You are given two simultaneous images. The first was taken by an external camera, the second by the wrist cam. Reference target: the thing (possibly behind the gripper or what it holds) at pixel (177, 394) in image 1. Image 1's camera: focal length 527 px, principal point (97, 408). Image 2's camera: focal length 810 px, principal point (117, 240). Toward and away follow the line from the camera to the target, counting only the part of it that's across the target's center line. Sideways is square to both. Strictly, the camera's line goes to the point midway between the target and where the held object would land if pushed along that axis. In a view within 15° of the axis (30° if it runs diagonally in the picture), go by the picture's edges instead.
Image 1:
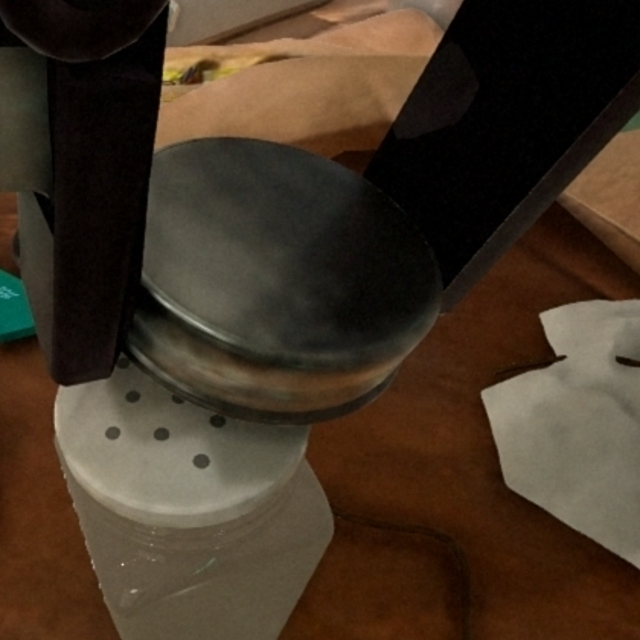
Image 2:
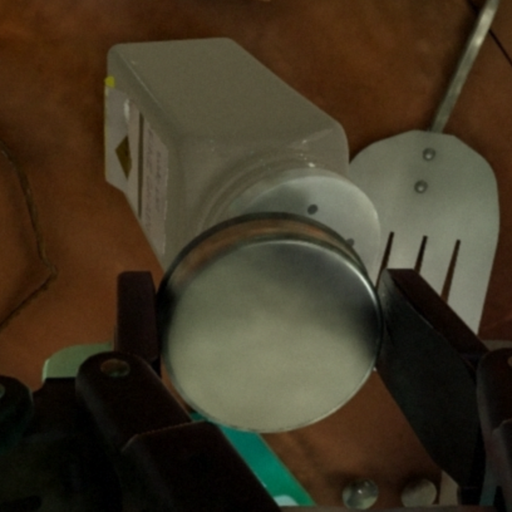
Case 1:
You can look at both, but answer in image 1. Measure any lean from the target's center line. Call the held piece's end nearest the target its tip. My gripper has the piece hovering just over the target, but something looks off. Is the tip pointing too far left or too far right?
Too far left.

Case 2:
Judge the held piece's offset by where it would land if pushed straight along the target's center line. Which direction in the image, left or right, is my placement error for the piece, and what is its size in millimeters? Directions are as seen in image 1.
Right, 9.3 mm

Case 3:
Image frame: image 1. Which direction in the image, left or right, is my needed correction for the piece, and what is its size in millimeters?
Left, 9.3 mm

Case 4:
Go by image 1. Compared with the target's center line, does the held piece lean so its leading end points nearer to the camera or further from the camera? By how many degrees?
1 degree further

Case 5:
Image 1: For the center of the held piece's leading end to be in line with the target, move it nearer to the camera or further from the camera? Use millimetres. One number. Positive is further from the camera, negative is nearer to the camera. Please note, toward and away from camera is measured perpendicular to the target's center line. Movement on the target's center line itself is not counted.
-9.8

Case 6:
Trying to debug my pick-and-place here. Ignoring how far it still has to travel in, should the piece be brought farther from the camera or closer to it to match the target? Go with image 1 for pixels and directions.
Closer

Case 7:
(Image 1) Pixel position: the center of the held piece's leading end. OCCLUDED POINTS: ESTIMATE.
(245, 294)

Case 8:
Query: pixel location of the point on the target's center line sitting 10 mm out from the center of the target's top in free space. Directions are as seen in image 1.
(176, 350)

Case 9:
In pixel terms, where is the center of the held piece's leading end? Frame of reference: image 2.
(262, 314)

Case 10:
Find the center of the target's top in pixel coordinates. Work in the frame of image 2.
(299, 260)

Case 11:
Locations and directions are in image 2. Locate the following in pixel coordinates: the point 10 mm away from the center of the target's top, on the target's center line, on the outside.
(319, 284)

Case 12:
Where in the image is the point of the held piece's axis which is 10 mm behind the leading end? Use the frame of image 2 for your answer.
(271, 337)

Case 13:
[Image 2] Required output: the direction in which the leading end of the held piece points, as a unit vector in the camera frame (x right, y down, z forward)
[-0.01, -0.36, 0.93]

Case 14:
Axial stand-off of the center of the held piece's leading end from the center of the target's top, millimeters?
11.3 mm

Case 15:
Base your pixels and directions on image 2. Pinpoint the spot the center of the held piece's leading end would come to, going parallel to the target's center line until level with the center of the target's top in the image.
(242, 285)

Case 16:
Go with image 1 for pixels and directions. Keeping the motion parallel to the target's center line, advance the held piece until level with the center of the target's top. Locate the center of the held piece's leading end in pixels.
(240, 348)
